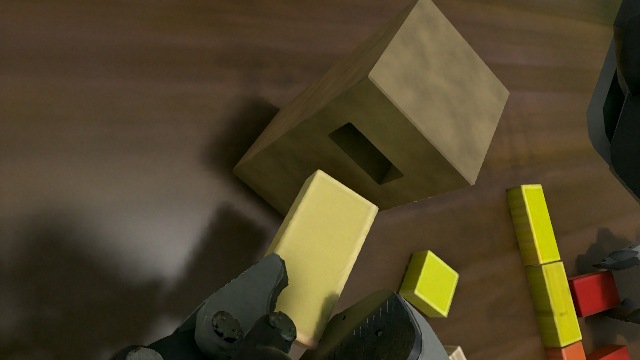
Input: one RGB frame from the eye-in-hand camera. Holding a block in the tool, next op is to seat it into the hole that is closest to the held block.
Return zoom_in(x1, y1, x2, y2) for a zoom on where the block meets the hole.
zoom_in(170, 60, 440, 330)
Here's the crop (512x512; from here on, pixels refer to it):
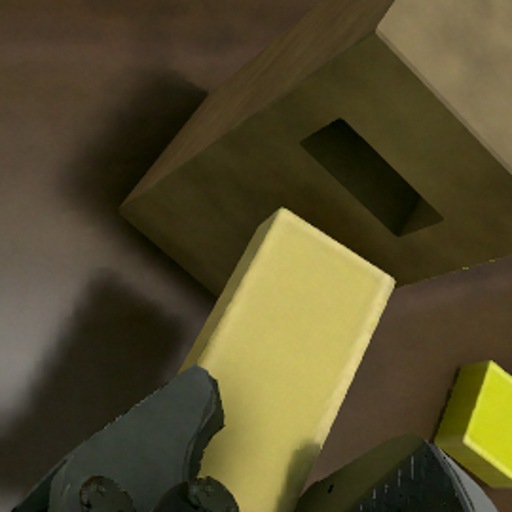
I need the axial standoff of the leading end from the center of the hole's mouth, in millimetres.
9
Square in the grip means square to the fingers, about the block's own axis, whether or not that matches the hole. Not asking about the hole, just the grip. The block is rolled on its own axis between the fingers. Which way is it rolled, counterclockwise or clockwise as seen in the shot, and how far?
Counterclockwise, 9°
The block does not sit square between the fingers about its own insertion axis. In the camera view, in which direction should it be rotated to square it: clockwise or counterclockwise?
Clockwise
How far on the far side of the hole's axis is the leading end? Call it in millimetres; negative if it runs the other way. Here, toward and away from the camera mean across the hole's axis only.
18
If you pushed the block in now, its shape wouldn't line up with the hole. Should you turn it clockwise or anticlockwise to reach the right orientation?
Turn it clockwise.
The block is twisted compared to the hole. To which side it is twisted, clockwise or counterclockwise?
Counterclockwise
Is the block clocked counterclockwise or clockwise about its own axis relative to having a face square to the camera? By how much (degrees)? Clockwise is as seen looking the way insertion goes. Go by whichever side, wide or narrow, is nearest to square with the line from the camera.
14° clockwise
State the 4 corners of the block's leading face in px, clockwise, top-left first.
(258, 224), (282, 204), (398, 279), (368, 294)
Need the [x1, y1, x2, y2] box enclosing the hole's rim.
[297, 116, 446, 238]
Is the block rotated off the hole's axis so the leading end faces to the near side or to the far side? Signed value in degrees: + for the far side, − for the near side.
-6
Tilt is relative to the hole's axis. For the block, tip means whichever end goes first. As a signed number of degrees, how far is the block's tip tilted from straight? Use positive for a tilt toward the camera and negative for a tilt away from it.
+6°
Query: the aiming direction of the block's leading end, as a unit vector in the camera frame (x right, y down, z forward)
[0.43, -0.80, 0.43]
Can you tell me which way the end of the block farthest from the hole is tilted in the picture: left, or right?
Right
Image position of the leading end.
(327, 251)
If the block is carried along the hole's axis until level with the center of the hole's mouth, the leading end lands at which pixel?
(344, 222)
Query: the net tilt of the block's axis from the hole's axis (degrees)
7
